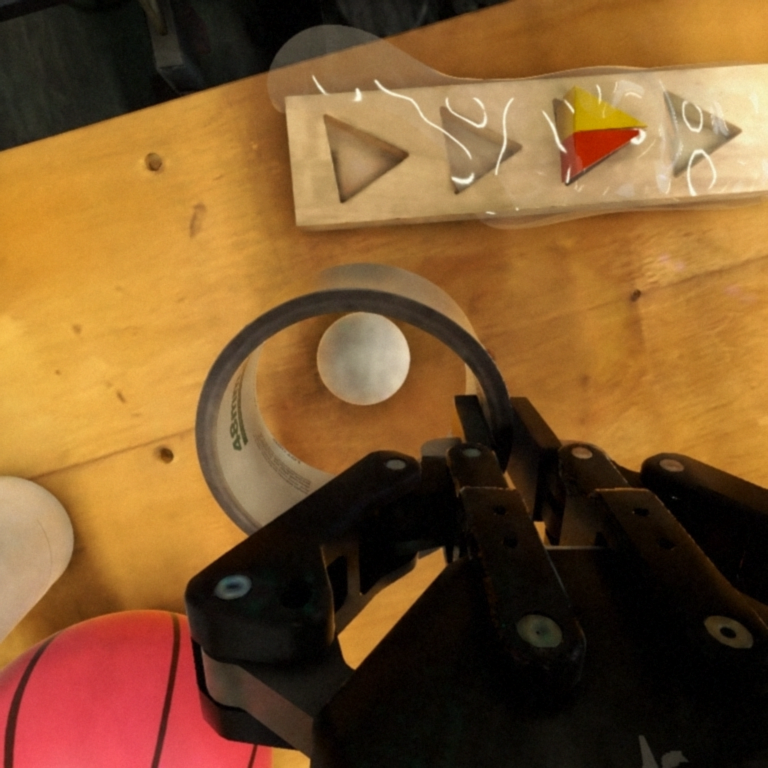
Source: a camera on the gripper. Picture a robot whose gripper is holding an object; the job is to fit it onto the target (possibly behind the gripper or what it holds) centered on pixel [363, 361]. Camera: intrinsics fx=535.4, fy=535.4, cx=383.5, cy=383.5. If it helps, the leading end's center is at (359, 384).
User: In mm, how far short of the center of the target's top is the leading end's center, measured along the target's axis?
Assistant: Can't tell exactly when looking along the axis: probably 4 to 26 mm. A look from the side would settle it.
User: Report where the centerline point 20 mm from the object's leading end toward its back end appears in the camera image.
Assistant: (355, 404)
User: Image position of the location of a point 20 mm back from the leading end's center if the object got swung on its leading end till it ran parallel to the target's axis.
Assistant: (359, 390)
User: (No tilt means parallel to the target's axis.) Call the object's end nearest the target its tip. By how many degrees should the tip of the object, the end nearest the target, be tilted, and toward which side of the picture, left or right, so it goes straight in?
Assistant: 3.4° to the left
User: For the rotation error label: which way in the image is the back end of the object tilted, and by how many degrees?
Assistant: Left, 3.4°
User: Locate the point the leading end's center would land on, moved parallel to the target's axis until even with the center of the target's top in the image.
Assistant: (359, 380)
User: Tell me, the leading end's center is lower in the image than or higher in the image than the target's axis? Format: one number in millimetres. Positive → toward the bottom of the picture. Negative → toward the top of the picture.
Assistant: +7.3
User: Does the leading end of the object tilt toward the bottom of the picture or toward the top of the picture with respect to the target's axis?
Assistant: up
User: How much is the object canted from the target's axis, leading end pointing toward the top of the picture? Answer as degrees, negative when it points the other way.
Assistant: +13.9
